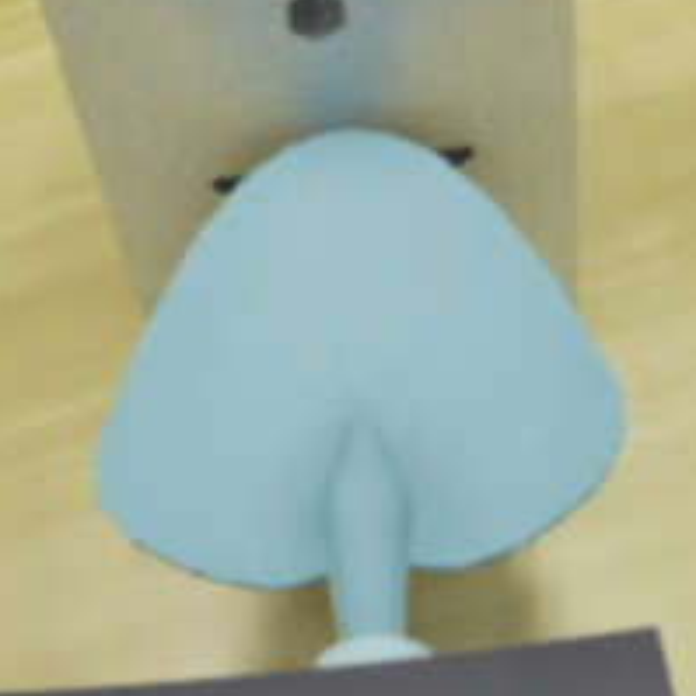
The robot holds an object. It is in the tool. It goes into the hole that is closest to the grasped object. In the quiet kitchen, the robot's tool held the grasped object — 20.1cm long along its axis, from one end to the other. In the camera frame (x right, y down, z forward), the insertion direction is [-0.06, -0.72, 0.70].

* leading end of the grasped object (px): (337, 134)
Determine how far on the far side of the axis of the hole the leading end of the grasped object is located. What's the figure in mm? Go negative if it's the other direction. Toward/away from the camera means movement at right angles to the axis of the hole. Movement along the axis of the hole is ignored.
-12.1
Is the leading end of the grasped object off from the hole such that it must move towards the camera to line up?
no
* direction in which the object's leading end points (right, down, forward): [-0.07, -0.73, 0.68]
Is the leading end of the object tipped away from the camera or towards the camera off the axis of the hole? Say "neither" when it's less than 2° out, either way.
neither
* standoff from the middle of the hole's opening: 0.3 mm
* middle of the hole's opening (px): (344, 185)
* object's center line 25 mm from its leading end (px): (345, 231)
